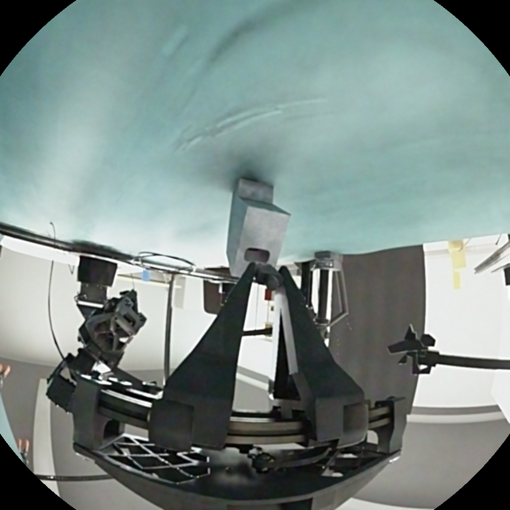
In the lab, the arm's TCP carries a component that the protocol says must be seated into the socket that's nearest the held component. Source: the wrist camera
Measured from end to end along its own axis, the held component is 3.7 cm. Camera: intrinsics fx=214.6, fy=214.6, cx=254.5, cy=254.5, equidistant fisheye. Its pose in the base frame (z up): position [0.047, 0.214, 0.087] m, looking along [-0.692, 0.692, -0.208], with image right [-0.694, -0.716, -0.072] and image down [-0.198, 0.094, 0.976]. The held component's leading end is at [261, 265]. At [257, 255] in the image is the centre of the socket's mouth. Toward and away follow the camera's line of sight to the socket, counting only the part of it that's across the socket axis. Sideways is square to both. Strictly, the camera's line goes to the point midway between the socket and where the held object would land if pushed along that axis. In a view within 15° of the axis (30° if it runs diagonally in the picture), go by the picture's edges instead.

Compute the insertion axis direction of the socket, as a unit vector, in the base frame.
[-0.39, 0.74, -0.55]

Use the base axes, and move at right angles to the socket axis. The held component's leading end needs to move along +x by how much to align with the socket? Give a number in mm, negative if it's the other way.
4.4

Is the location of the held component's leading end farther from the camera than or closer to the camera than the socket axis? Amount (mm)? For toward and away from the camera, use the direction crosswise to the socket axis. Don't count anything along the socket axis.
6.1 mm farther

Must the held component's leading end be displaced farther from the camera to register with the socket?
No

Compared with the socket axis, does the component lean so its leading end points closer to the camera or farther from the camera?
Farther

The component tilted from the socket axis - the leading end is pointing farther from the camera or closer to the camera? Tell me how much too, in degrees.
13° farther

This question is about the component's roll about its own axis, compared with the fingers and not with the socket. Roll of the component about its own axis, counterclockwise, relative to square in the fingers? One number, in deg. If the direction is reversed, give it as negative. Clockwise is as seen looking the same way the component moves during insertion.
-1

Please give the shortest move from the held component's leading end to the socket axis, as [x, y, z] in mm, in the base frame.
[4.4, -0.8, -4.2]

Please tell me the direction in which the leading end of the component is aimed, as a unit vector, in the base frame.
[-0.55, 0.73, -0.40]

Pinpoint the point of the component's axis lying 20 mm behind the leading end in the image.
[266, 274]

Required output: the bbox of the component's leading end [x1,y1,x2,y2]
[252, 260, 271, 270]

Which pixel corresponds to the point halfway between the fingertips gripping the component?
[265, 276]

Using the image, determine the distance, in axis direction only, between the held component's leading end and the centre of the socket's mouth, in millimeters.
3.8

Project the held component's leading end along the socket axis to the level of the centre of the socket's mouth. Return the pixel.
[260, 263]
